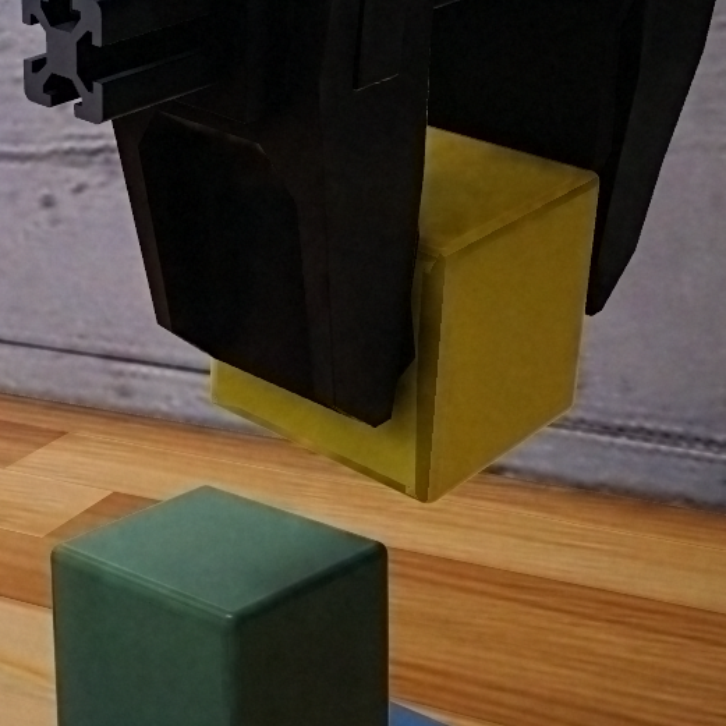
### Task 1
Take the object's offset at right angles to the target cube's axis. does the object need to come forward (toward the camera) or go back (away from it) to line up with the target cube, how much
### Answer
back, 6.1 mm
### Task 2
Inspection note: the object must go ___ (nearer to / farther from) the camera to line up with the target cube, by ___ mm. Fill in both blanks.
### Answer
Farther from, 6.1 mm
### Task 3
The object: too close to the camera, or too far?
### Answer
Too close
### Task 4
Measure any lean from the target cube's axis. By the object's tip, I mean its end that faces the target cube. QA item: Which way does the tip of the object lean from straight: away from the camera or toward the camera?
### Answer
The tip leans 12° away from the camera.
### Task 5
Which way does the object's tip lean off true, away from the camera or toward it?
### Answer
Away
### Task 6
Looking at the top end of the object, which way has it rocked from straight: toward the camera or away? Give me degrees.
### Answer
Toward the camera, 12°
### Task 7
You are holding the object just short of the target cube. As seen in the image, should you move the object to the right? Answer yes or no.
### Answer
No
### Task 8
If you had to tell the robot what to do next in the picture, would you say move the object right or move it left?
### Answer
I'd say move it left.
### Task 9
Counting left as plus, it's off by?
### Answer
-20.3 mm
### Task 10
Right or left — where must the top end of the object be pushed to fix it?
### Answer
It must be pushed to the left.
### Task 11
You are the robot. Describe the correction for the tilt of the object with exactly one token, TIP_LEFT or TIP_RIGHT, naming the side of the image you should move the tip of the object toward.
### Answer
TIP_RIGHT
